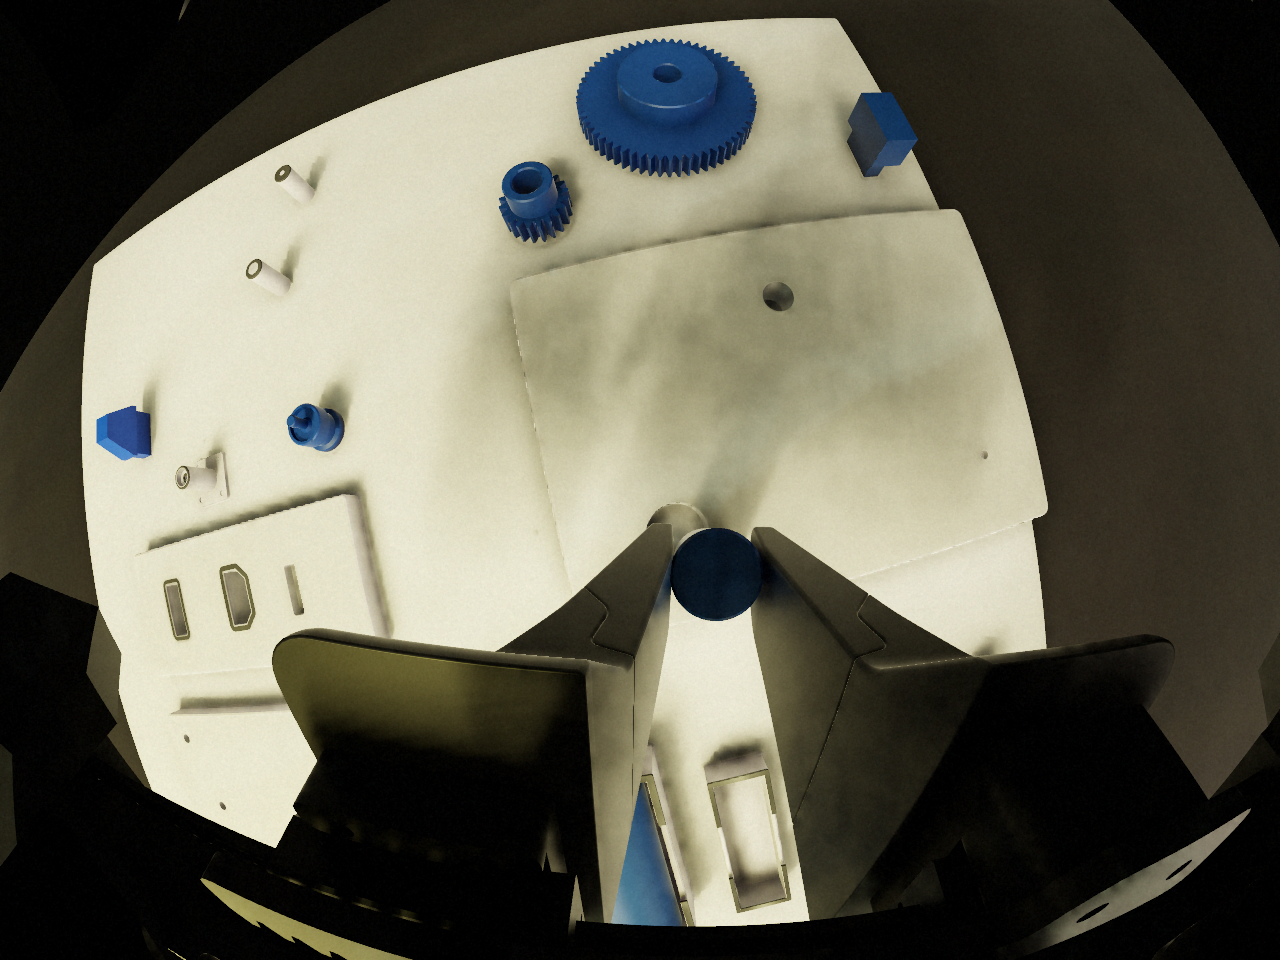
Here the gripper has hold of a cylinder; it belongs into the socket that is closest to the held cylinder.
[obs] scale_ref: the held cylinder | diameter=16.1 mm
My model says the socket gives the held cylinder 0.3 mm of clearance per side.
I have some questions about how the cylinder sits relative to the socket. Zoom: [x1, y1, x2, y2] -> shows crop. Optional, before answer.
[600, 480, 820, 700]
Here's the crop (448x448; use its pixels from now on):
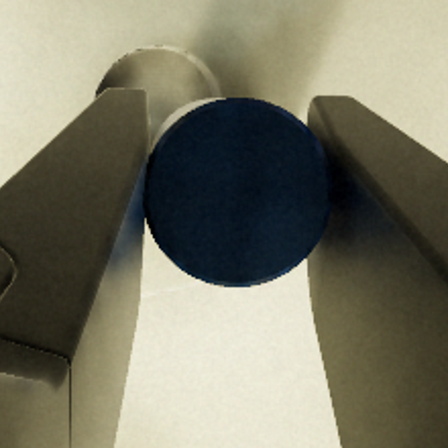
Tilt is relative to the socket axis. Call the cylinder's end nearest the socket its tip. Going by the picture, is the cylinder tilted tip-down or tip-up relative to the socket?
tip-down
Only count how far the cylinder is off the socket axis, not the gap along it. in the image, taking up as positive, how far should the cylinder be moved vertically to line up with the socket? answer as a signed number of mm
+6 mm
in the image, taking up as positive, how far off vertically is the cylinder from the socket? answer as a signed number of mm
-6 mm
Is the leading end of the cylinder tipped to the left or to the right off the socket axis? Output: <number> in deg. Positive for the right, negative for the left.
3.0
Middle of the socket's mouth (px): (158, 111)
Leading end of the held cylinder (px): (213, 161)
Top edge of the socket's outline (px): (158, 46)
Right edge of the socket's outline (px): (223, 111)
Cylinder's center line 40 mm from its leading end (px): (232, 185)
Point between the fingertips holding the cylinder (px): (208, 140)
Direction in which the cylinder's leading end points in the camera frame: [0.07, 0.09, 0.99]
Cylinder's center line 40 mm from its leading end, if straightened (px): (254, 199)
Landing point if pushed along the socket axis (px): (210, 159)
